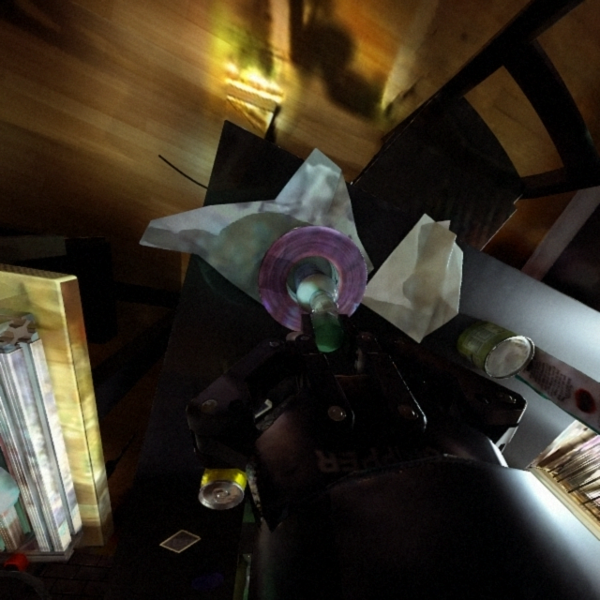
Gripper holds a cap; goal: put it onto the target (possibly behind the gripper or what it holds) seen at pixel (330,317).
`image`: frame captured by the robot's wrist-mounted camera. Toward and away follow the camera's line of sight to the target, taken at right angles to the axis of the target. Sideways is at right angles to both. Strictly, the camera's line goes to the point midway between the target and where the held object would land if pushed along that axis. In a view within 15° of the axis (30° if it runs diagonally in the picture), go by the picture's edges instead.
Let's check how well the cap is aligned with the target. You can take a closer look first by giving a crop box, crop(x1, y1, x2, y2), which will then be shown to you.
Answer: crop(280, 280, 380, 380)
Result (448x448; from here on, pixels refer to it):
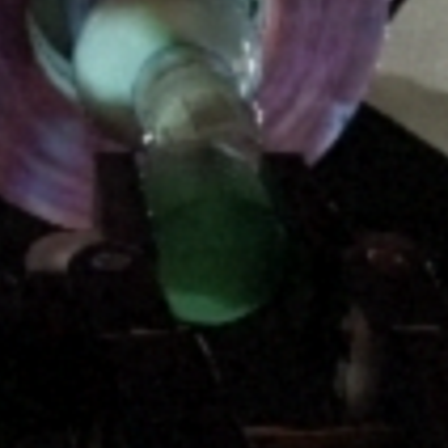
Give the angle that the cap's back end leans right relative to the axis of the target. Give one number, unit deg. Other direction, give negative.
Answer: -2
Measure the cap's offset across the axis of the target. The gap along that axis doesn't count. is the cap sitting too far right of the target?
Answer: no
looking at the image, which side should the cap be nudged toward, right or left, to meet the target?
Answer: right
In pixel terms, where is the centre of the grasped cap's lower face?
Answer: (192, 199)
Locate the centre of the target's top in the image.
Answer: (225, 169)
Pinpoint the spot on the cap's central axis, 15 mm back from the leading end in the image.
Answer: (206, 239)
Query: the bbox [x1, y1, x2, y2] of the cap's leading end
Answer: [126, 138, 257, 257]
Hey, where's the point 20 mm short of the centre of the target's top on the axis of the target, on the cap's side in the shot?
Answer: (250, 216)
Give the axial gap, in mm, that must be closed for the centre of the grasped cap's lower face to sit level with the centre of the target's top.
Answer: 8 mm
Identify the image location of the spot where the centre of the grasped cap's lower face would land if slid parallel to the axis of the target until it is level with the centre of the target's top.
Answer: (184, 182)
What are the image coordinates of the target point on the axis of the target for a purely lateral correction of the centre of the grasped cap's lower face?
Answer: (234, 186)
